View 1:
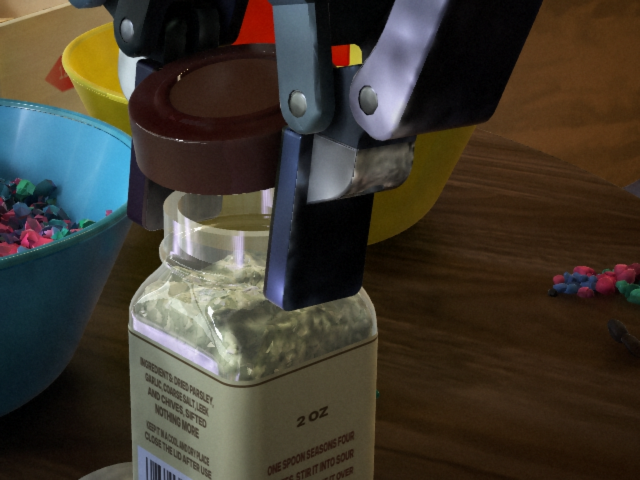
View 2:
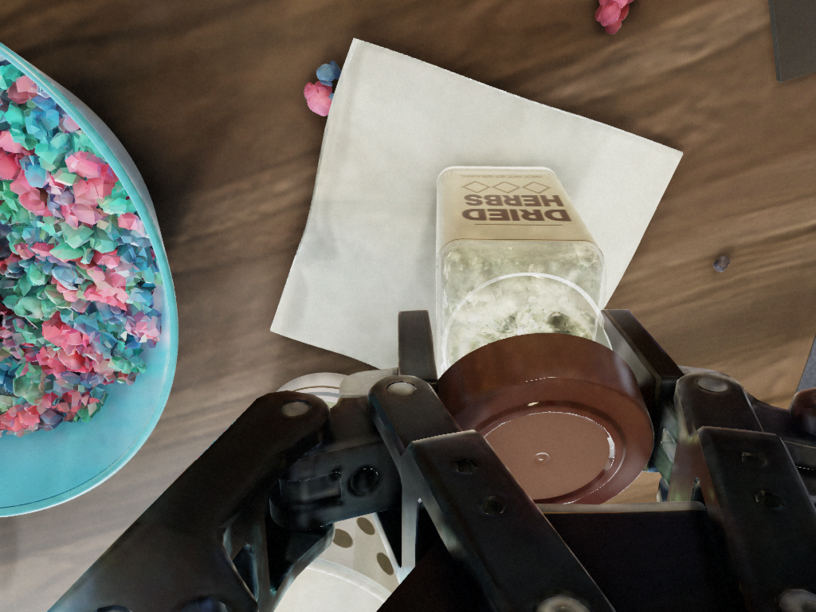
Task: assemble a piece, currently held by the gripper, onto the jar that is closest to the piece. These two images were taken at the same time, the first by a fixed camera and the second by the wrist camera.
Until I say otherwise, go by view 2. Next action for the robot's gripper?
Swing the piece's tail end 13° closer to the camera, pivoting on its leading end. Move the piece 1.8 mm right. Then push it straight on.
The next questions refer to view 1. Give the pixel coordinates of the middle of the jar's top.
(252,204)
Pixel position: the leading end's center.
(242,141)
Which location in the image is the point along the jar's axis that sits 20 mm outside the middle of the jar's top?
(252,113)
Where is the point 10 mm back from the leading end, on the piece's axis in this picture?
(235,98)
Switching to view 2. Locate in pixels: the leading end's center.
(531,411)
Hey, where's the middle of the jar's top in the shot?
(530,370)
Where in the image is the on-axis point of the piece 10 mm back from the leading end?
(539,448)
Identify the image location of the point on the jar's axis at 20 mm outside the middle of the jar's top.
(542,422)
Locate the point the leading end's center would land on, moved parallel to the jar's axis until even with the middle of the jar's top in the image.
(523,376)
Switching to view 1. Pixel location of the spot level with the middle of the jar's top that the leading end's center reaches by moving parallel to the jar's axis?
(242,204)
